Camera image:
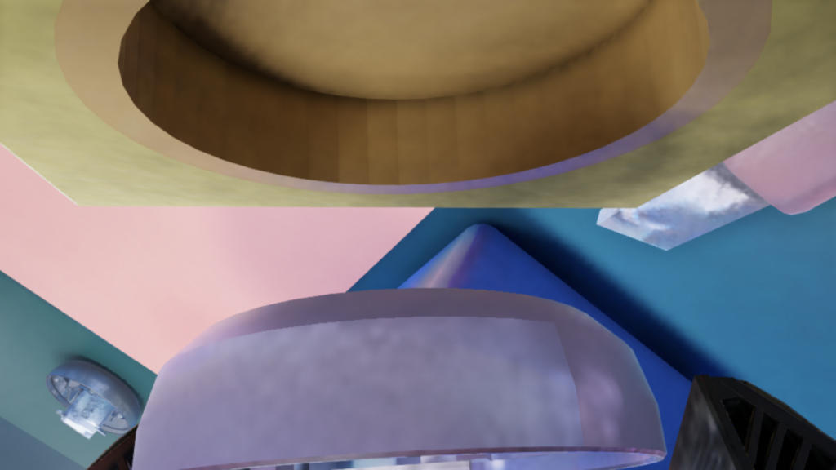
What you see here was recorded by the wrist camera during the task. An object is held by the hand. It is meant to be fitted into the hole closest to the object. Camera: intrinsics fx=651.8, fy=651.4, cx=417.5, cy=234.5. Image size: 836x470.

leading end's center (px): [398, 350]
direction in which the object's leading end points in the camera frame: [-0.05, -0.92, 0.39]
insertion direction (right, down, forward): [-0.04, -0.97, 0.22]
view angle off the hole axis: 66°
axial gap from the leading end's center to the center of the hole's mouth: 28.1 mm
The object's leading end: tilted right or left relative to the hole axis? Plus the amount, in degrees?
0°
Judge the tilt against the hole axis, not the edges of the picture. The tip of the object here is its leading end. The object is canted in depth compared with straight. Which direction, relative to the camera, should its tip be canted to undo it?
Toward the camera
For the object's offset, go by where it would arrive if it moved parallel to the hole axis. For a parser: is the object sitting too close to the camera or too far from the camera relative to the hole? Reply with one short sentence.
It is too far from the camera.
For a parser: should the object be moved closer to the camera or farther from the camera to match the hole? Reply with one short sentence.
It should be moved closer to the camera.
